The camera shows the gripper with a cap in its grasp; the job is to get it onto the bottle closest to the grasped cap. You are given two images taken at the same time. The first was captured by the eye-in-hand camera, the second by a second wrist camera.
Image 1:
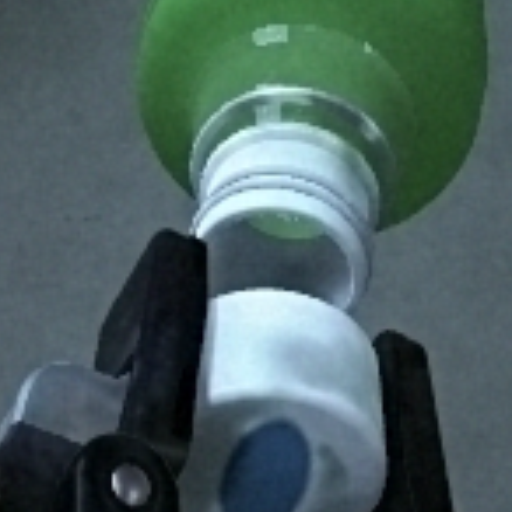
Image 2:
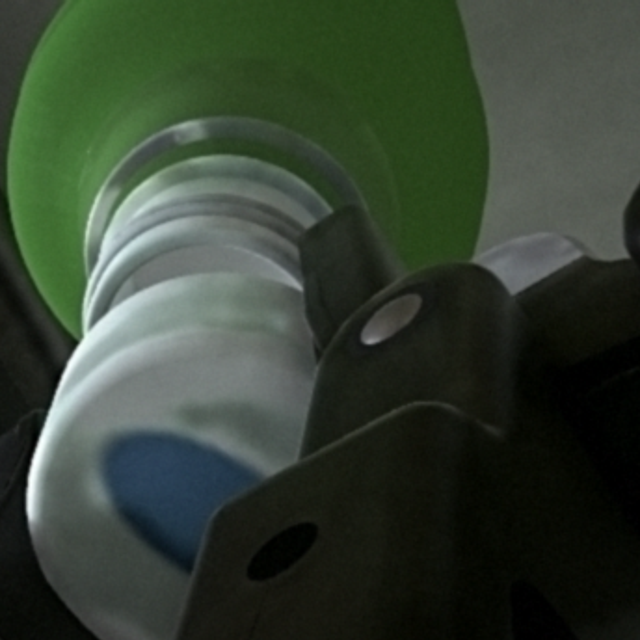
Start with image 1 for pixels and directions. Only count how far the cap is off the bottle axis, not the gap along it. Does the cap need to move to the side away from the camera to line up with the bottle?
No
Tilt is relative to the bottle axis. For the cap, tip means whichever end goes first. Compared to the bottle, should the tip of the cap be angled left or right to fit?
Right.
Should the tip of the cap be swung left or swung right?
It should be swung right.
